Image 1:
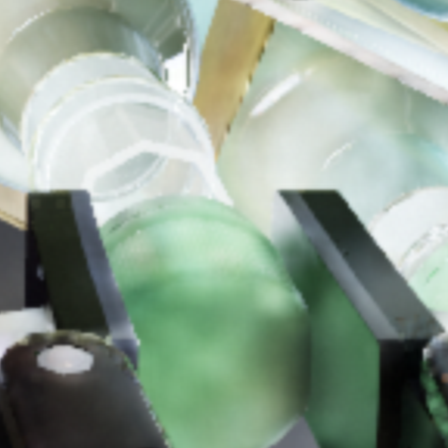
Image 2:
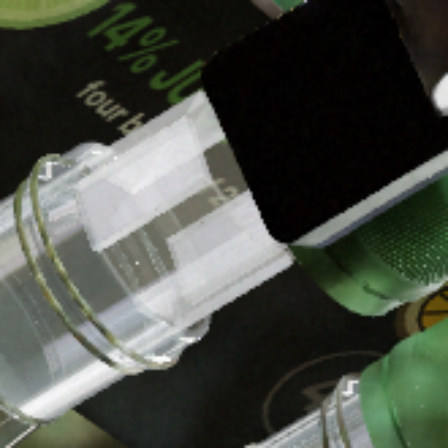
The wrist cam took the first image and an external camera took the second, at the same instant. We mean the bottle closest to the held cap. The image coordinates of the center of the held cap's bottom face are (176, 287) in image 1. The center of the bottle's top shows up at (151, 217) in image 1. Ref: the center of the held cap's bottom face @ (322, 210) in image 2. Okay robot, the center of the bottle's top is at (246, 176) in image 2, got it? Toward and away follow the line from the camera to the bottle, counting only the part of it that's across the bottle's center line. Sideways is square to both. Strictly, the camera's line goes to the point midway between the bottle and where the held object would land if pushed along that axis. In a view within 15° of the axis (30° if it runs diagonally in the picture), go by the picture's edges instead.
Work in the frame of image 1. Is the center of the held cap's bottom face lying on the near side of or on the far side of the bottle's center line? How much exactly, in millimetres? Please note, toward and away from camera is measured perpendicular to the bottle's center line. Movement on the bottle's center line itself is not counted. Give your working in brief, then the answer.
Image 1: leading end at (176, 287), bottle at (151, 217)
Image 2: leading end at (322, 210), bottle at (246, 176)
Let g be the gap along the axis, d the offset away from image 1's camera, and s the offset to the right in image 1
s ≈ -1.6 mm
In image 1 it looks 8.6 mm out along the axis: 0.45 g + 0.89 d + 0.01 s = 8.6
In image 2 it looks 4.9 mm out along the axis: 0.94 g + 0.06 d + 0.34 s = 4.9
Solving: g = 5.3 mm, d = 7.0 mm
Answer: Far side, 7.0 mm
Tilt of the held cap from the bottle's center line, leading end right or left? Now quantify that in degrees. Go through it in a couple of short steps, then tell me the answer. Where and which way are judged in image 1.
Leading end at (176, 287)
10 mm back along its center line: (192, 329)
If it were straight, that would be at (198, 327)
The difference has a component of 6.4 px left
At about 8.7 px/mm, that's 6.4 / 8.7 = 0.7 mm
Its tail end leans asin(0.7 / 10) = 4° that way, so its leading end points right
Answer: Right, 4°
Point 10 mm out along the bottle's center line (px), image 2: (323, 129)
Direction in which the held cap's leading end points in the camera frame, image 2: [-0.79, 0.46, 0.40]
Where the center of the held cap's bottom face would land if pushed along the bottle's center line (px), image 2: (281, 235)
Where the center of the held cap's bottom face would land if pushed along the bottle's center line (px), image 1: (165, 268)
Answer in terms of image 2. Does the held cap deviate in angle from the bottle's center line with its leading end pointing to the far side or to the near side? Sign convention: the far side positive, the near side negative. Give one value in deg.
4
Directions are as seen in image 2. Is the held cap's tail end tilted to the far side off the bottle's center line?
No
